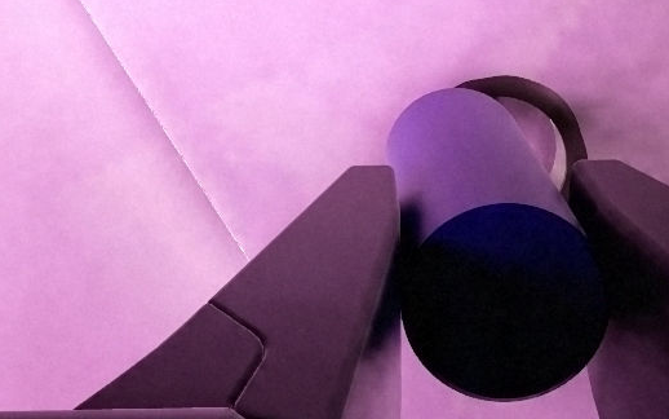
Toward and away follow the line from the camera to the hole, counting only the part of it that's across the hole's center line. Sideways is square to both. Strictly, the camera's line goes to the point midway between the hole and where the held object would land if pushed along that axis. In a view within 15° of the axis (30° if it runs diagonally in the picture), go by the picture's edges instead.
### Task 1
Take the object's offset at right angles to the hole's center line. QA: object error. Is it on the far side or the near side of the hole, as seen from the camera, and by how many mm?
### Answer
Near side, 5.0 mm
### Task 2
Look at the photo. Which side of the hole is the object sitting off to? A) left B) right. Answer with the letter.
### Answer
A
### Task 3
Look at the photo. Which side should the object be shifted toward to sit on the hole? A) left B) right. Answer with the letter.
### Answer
B
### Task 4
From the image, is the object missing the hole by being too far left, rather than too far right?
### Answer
Yes
